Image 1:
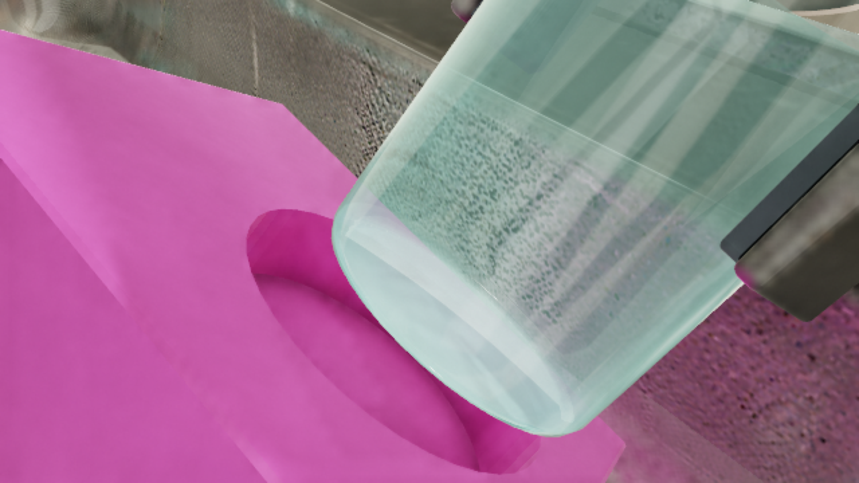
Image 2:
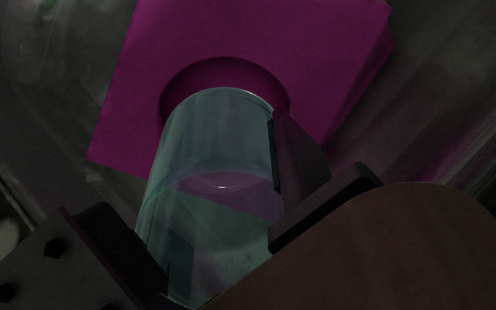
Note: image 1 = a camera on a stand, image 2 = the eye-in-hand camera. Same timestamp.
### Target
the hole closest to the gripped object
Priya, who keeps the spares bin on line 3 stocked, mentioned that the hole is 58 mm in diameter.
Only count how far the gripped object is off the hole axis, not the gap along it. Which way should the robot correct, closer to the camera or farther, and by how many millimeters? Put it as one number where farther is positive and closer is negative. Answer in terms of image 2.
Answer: -6 mm
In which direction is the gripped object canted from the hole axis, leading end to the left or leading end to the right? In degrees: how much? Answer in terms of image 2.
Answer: left, 1°
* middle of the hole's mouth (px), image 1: (402, 327)
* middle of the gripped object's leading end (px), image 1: (454, 320)
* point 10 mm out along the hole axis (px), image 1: (440, 283)
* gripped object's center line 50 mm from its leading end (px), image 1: (675, 69)
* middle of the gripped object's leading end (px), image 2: (224, 140)
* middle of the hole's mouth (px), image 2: (224, 122)
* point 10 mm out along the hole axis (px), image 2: (224, 132)
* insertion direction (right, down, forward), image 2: [-0.03, -0.48, 0.88]
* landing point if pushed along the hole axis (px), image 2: (224, 133)
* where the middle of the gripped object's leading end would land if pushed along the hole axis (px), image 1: (429, 349)
